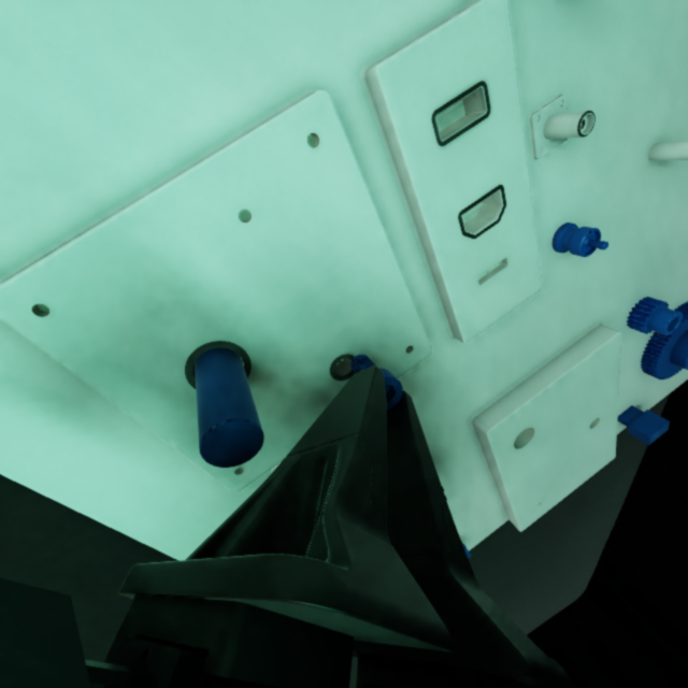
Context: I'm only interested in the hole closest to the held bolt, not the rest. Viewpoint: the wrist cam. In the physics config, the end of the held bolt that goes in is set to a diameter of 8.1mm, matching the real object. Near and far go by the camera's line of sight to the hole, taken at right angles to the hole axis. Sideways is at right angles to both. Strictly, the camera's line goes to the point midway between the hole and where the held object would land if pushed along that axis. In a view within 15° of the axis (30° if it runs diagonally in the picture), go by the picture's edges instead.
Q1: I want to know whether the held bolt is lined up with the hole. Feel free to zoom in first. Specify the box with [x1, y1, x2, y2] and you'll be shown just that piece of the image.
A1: [310, 300, 420, 410]
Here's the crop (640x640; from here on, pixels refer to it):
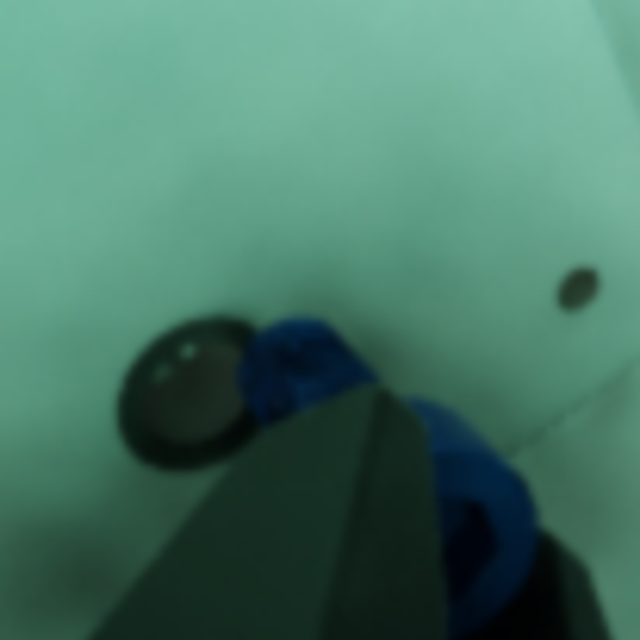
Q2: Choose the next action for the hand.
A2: Swing the held bolt's back end 11° away from the camera, pivoting on its leading end. Move the held bolt 6.3 mm left. Then slide it straight in.
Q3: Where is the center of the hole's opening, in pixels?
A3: (199, 395)
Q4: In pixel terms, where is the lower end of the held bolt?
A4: (291, 367)
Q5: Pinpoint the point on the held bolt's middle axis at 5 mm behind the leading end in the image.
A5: (313, 394)
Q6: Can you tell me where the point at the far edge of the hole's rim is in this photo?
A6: (230, 432)
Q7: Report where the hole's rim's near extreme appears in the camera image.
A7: (167, 358)
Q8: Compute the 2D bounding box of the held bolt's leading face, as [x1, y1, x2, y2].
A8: [235, 312, 345, 420]
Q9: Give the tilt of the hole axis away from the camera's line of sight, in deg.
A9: 38°
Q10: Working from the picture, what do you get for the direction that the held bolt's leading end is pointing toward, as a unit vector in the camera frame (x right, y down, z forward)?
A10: [-0.26, -0.32, 0.91]
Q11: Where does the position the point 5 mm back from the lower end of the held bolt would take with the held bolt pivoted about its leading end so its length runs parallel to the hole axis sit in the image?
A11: (321, 402)
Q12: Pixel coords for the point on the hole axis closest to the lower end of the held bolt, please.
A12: (222, 425)
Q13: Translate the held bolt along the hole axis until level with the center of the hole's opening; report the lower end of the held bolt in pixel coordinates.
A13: (266, 338)
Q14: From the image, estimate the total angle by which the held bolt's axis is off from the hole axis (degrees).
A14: 11°
